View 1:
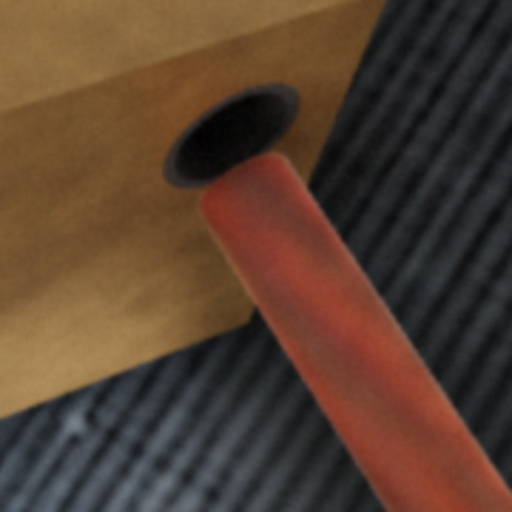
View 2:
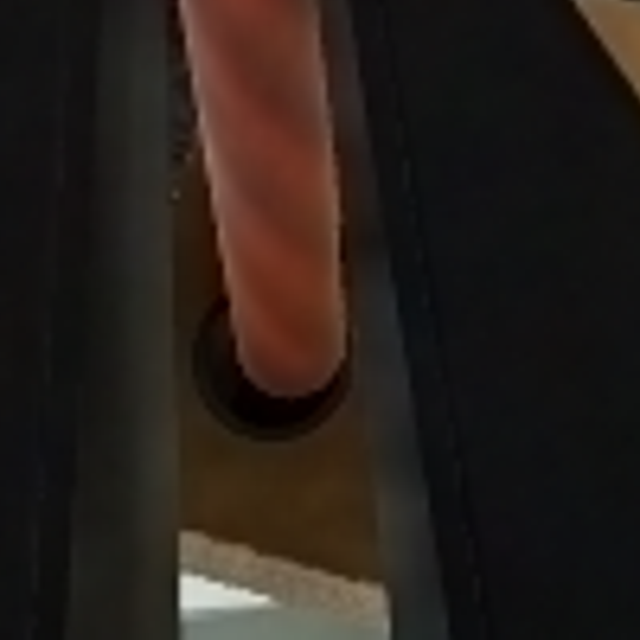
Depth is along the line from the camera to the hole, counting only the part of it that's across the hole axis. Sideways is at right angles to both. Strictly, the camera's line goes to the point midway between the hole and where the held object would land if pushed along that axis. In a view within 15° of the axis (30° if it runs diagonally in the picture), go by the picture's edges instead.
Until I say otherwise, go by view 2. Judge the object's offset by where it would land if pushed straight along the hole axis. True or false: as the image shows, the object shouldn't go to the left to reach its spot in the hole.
False

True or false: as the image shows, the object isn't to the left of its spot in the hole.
True

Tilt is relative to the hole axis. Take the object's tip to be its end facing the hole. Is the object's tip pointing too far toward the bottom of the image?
Yes

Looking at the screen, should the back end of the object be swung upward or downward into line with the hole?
downward

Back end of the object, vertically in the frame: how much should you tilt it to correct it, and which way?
7°, down
